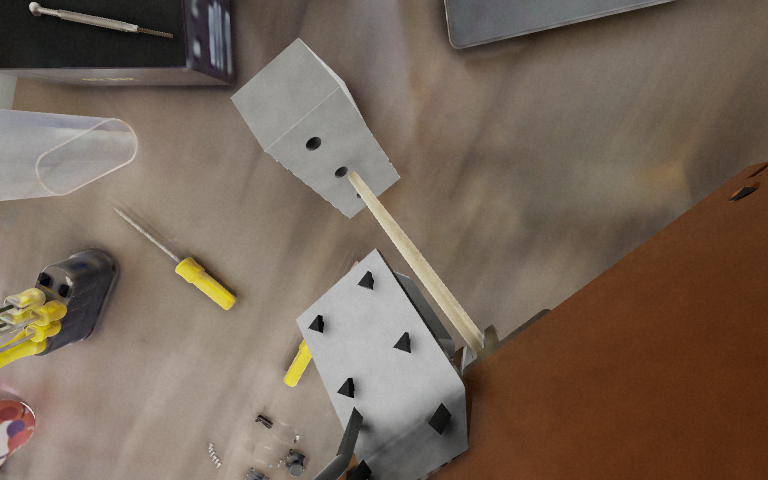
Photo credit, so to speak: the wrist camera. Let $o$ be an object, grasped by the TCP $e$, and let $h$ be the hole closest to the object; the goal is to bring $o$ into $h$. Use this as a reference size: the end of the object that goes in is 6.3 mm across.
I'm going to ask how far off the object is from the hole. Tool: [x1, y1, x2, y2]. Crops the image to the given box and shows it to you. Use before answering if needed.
[300, 100, 400, 200]
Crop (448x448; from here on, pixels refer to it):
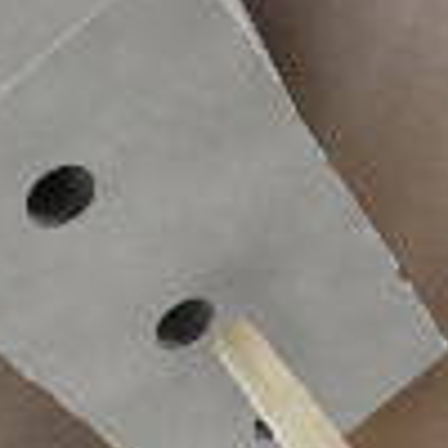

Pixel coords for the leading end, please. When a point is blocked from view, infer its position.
(227, 329)

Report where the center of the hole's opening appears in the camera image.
(184, 323)

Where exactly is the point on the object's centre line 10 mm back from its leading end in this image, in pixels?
(269, 385)

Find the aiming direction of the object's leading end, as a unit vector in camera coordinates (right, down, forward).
[-0.54, -0.74, 0.40]

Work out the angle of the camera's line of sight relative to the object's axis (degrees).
55 degrees

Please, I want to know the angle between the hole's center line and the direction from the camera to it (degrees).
54 degrees

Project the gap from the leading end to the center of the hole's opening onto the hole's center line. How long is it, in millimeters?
6 mm

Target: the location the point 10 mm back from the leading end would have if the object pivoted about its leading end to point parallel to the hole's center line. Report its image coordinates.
(269, 384)

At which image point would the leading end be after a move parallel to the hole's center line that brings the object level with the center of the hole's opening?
(201, 296)

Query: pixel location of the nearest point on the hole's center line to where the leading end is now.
(210, 357)
